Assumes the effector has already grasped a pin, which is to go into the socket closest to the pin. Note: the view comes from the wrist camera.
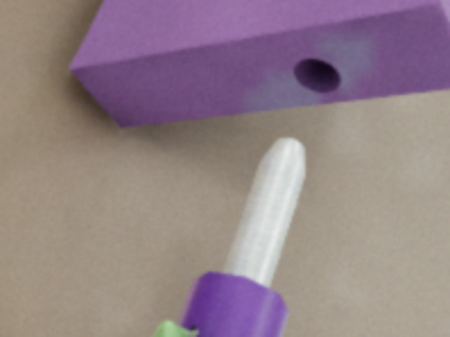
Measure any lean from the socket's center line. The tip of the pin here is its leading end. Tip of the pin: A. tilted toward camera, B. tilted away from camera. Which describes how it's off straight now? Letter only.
A

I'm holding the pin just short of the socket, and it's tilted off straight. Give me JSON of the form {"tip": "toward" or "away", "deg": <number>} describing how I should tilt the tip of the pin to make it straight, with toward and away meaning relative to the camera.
{"tip": "away", "deg": 4}

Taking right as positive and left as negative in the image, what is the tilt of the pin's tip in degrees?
-2°

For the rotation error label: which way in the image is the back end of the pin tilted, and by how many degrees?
Right, 2°

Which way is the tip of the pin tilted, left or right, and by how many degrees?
Left, 2 degrees

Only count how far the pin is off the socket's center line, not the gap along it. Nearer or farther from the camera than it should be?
nearer

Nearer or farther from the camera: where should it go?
farther

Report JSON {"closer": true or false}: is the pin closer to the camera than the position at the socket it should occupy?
{"closer": true}
